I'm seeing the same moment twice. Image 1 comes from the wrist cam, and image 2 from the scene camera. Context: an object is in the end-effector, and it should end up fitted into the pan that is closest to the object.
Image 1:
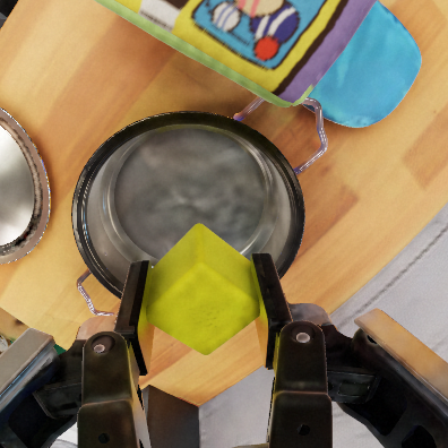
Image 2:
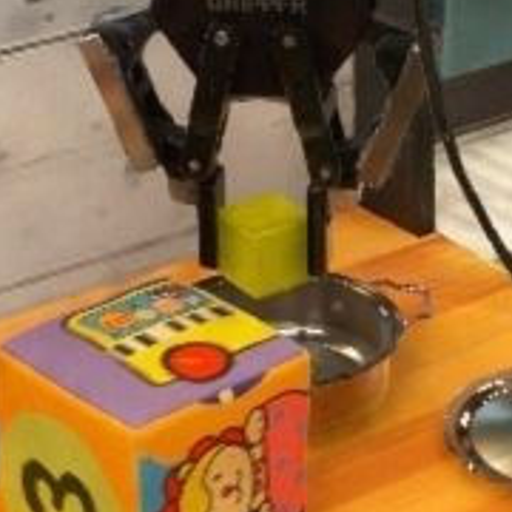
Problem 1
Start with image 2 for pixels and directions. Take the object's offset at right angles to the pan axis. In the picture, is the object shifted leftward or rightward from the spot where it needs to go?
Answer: It's shifted leftward.

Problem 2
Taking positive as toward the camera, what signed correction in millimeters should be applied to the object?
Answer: +7.3 mm
